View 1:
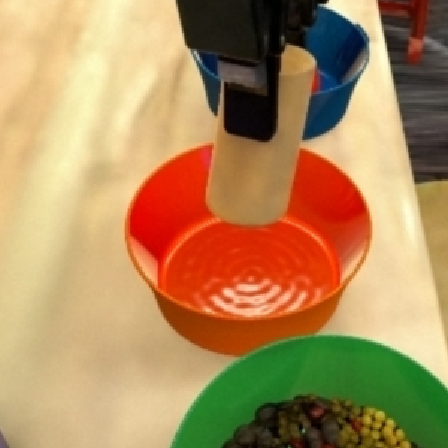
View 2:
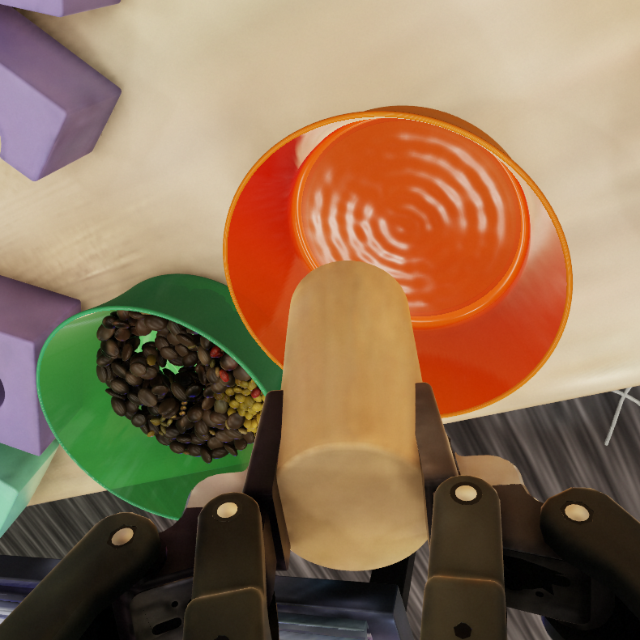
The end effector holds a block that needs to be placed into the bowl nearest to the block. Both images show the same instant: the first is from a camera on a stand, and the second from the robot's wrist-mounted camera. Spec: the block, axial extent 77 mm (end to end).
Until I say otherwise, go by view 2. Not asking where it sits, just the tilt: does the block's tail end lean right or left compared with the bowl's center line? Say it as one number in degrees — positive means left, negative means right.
-12
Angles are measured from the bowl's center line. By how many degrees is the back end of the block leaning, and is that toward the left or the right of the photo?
12°, toward the right.
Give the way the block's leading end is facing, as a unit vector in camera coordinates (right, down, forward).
[0.05, -0.43, 0.90]
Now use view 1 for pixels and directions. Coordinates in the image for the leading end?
(246, 203)
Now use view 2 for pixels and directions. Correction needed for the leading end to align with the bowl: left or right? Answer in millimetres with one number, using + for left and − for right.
-7.9
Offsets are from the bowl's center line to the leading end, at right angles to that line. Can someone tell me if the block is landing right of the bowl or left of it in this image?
It's landing left of it.
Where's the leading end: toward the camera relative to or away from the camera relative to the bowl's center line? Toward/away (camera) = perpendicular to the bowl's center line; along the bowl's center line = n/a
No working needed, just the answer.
away
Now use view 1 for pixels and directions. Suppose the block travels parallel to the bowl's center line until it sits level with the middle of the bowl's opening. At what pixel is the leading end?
(246, 229)
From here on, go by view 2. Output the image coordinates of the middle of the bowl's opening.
(386, 282)
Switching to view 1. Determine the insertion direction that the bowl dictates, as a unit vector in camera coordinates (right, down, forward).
[-0.14, 0.75, 0.65]
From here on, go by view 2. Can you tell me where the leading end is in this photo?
(349, 310)
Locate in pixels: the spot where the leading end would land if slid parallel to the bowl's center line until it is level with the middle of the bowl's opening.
(361, 281)
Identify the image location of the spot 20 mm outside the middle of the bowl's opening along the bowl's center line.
(374, 314)
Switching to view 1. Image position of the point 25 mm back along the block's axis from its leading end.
(253, 158)
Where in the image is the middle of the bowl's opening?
(253, 217)
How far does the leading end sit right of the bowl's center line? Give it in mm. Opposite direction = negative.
-3.2
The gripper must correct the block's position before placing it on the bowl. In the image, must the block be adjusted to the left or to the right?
To the right
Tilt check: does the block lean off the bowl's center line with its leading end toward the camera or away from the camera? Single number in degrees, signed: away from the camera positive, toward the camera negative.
-11
